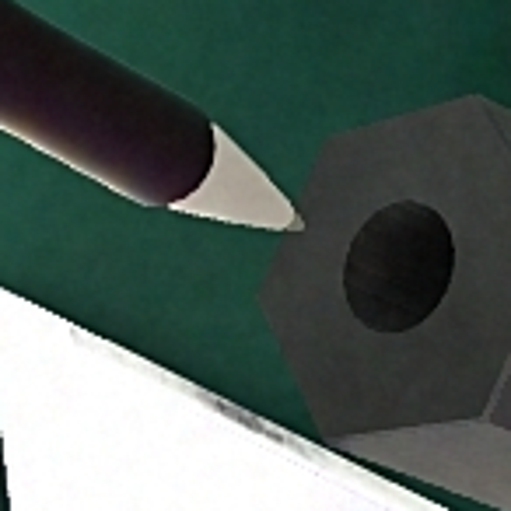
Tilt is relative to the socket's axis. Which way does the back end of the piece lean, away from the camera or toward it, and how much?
Toward the camera, 12 degrees.
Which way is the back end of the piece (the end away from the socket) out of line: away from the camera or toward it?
Toward it
